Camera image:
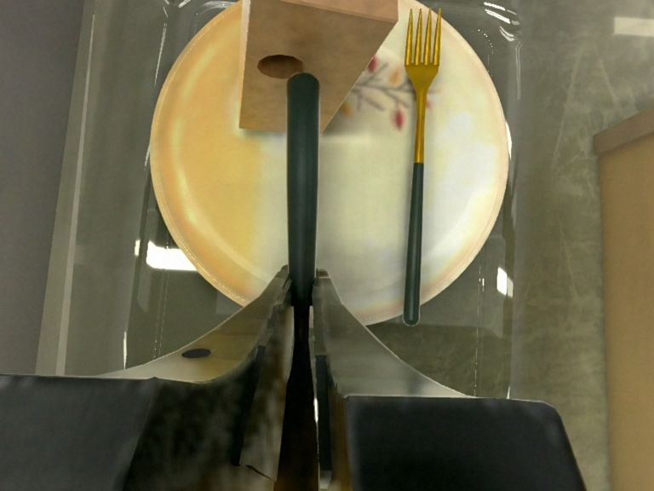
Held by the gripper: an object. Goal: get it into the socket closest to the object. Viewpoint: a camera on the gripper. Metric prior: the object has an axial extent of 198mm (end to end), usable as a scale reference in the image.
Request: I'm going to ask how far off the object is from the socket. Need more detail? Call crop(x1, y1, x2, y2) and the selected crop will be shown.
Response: crop(180, 10, 370, 200)
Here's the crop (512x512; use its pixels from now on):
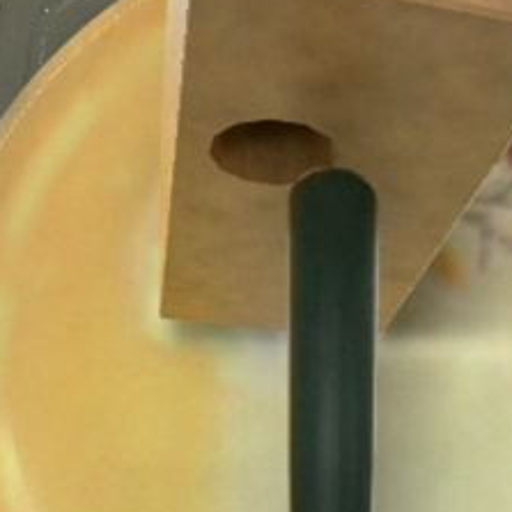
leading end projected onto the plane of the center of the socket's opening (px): [333, 148]
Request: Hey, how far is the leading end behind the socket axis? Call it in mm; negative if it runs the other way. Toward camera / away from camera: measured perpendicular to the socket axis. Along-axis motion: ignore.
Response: -2.1
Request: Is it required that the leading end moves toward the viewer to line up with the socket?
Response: no
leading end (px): [333, 178]
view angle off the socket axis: 59°
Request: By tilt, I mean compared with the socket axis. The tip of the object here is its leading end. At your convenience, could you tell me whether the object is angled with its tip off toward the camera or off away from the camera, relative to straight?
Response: Away
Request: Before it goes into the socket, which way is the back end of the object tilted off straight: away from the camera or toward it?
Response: The back end is tilted 3° toward the camera.
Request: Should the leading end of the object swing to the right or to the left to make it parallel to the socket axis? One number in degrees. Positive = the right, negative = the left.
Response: -1
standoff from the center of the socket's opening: 4.6 mm
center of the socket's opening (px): [274, 154]
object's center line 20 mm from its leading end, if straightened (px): [334, 310]
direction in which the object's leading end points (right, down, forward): [0.00, -0.99, 0.14]
